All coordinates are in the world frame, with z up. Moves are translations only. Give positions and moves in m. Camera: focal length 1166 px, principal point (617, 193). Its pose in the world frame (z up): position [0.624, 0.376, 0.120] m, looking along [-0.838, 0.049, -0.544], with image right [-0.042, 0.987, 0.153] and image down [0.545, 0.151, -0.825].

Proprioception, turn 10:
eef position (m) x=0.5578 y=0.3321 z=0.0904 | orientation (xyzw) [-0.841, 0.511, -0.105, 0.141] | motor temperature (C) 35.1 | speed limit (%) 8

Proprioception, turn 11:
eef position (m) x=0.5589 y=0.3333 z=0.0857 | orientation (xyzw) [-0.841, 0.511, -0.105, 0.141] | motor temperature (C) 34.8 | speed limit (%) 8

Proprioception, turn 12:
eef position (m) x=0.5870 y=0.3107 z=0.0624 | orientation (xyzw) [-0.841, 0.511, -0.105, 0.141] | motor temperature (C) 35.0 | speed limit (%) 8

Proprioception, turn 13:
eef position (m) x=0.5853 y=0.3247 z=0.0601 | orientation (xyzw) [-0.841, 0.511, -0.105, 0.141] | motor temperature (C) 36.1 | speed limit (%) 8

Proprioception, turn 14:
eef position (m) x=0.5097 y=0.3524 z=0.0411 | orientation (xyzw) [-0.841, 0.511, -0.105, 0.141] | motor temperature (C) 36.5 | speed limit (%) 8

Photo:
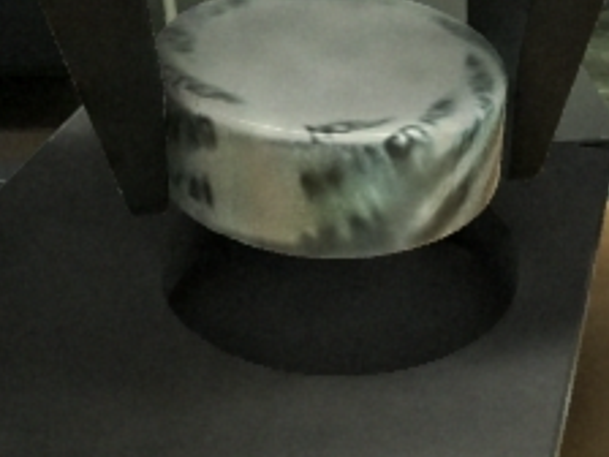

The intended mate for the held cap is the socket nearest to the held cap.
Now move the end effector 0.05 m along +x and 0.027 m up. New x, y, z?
x=0.5597 y=0.3524 z=0.0681
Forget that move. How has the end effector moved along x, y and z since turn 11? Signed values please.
x=-0.0492 y=0.0191 z=-0.0446
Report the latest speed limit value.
8%
